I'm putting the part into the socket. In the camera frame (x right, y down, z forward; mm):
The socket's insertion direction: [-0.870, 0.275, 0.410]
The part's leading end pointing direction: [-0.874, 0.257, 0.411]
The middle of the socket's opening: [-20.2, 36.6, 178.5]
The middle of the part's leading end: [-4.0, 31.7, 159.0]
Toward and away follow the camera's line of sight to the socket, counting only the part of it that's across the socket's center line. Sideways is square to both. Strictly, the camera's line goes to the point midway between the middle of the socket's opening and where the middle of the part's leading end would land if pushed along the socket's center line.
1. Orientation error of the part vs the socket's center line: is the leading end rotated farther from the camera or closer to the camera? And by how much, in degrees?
0°

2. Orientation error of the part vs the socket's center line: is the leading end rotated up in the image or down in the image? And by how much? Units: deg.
1° up

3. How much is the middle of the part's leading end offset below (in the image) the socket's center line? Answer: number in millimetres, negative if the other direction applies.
2.3

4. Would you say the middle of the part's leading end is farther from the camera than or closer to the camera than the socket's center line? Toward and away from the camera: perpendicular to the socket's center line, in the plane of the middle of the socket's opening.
closer
